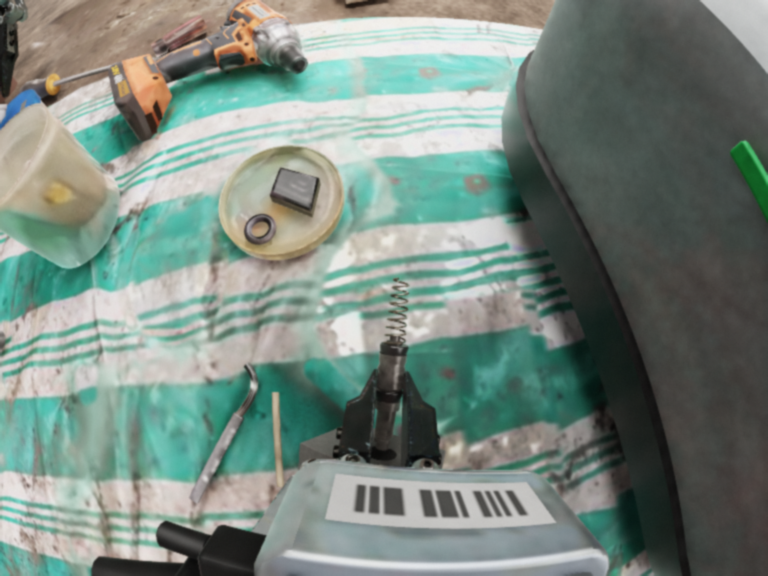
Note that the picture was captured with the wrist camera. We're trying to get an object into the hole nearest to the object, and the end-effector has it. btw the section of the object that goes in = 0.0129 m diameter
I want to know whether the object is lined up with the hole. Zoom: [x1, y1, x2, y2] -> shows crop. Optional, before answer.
[310, 360, 430, 480]
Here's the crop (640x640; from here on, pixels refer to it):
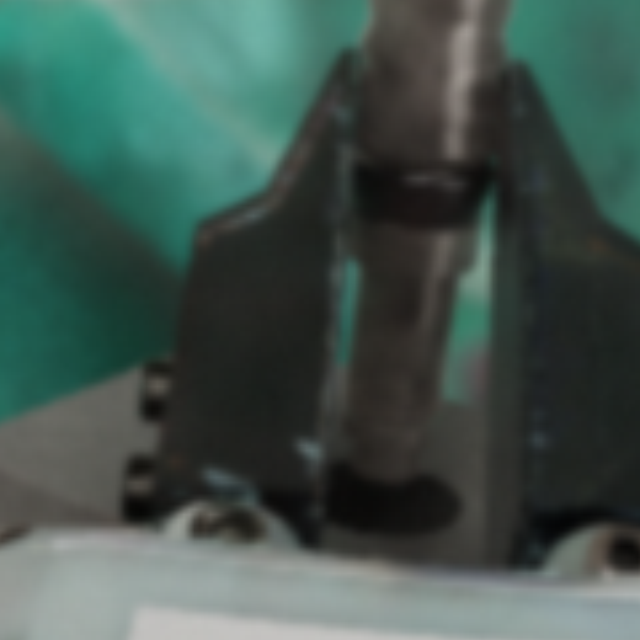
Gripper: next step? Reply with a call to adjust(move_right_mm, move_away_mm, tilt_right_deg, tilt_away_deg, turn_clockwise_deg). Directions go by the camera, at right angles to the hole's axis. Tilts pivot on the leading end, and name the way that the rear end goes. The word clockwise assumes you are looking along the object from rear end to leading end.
adjust(-0.4, -0.2, 1, 1, 0)
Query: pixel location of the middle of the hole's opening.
x=376, y=496
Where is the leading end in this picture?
x=384, y=467
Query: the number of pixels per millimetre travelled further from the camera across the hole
4.3
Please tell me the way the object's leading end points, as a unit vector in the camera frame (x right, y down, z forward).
[-0.11, 0.99, 0.03]
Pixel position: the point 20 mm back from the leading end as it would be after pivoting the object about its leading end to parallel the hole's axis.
x=411, y=281
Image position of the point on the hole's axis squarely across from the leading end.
x=381, y=467
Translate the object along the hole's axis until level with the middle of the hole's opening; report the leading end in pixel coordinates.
x=380, y=496
